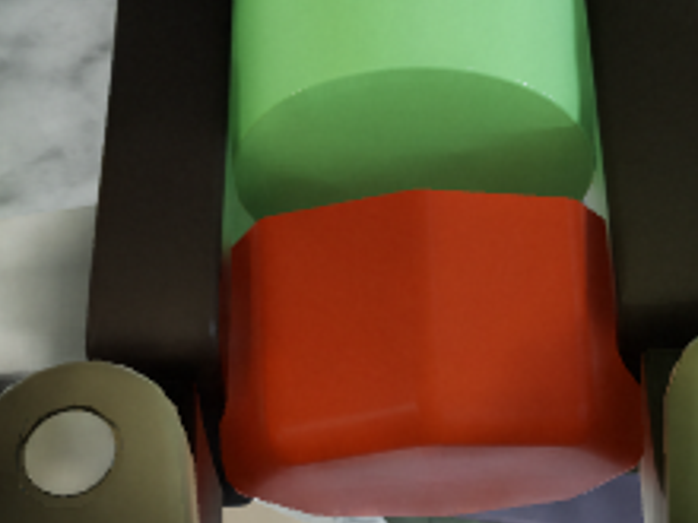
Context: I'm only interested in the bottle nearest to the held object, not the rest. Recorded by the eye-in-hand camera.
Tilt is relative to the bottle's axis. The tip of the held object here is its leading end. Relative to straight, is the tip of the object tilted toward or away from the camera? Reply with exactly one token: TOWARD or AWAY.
TOWARD
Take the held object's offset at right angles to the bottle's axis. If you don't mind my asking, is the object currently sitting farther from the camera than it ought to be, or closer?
farther
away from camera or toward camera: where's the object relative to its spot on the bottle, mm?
away from camera, 2.4 mm
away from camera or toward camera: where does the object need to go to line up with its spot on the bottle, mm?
toward camera, 2.4 mm
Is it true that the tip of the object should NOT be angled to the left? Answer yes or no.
yes
